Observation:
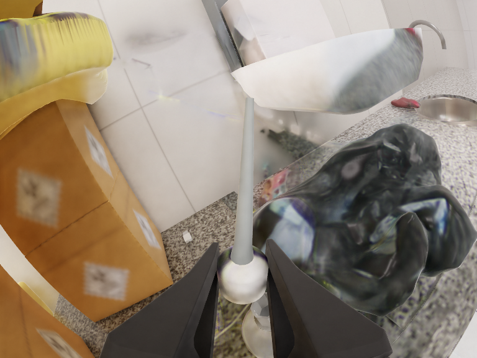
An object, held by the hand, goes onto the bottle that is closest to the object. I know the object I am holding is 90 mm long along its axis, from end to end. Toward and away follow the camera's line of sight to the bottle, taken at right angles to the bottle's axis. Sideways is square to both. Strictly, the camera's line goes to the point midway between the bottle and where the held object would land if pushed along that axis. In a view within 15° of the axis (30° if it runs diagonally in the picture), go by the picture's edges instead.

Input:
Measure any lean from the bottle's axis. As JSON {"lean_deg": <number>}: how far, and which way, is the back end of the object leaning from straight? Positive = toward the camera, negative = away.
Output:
{"lean_deg": 8}

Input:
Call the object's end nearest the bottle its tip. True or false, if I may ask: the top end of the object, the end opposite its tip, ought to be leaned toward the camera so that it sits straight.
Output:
False

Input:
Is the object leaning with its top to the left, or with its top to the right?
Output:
Top to the right

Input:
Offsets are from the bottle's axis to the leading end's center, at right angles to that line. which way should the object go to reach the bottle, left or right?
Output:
right

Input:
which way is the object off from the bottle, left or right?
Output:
left

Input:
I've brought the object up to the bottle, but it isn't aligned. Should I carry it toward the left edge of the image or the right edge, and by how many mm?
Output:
The right edge, 4.9 mm
